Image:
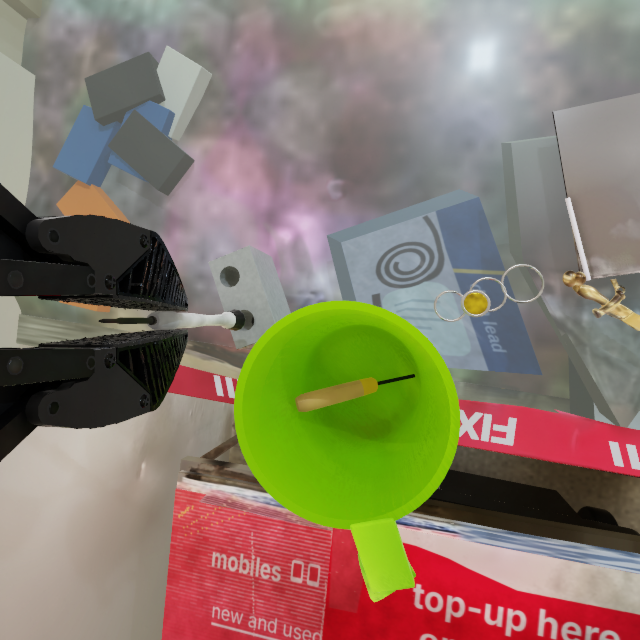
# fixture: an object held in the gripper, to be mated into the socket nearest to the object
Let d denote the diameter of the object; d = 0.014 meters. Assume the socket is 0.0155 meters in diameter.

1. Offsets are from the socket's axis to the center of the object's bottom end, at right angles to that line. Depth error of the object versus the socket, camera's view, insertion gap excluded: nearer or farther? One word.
nearer
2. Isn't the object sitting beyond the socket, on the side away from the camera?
No
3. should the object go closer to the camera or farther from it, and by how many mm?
farther from the camera, 4.5 mm
